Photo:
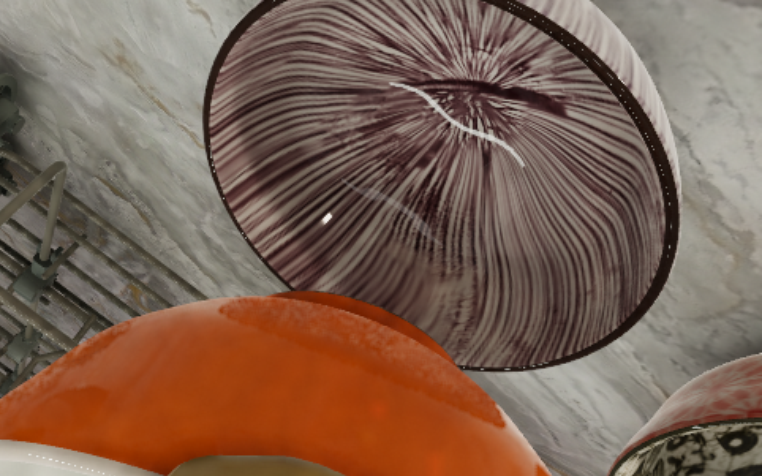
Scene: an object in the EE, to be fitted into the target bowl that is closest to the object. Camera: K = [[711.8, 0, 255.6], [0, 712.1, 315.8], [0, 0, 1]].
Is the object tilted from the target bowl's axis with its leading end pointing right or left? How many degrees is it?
8° left
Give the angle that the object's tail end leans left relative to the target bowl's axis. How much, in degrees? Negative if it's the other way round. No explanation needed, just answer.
-8
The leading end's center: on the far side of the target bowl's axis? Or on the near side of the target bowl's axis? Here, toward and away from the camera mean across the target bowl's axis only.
far side
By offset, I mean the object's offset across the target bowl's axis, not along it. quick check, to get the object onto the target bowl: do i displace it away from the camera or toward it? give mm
toward the camera, 7 mm
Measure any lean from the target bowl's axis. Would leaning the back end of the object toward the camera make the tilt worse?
Yes
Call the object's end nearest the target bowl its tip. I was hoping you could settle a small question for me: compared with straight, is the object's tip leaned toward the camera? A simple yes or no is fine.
No
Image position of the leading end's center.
[346, 369]
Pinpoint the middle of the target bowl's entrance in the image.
[403, 212]
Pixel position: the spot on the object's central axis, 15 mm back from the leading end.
[324, 427]
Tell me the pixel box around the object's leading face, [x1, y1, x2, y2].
[235, 287, 468, 436]
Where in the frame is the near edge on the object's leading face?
[387, 306]
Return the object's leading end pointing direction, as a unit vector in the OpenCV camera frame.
[0.37, -0.75, 0.54]
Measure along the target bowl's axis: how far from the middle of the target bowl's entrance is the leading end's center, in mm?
41 mm
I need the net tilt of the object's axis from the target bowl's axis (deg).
8
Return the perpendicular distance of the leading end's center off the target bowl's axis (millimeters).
10
